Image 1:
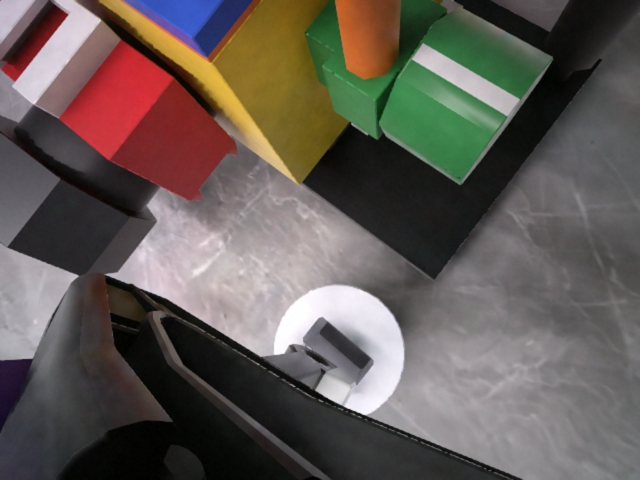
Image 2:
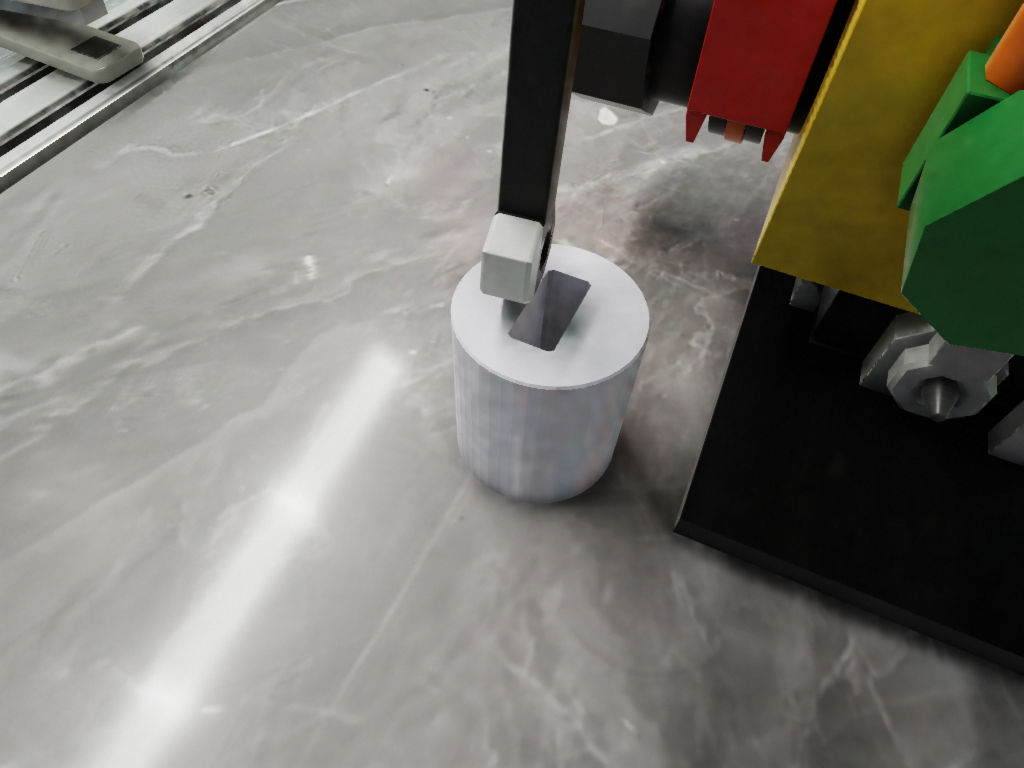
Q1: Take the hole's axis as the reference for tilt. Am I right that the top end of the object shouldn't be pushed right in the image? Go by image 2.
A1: Yes
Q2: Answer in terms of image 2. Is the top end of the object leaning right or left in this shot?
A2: Right.
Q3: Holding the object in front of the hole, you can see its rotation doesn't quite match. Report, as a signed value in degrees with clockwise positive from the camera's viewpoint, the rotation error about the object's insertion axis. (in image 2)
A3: -8.9 degrees
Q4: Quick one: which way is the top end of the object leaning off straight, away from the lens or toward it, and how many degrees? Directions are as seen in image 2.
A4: Away from the lens, 5.6°
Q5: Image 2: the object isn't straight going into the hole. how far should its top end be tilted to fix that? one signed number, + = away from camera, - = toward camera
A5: -5.6°
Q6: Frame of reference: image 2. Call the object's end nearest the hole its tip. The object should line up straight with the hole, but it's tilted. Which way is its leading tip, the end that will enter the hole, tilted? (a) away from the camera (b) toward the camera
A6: b
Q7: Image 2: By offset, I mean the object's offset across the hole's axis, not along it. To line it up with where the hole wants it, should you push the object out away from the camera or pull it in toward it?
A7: Pull in
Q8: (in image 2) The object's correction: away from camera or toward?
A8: Toward the camera.
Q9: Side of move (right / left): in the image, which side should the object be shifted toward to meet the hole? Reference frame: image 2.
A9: Right
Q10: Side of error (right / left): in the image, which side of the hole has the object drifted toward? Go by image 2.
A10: Left
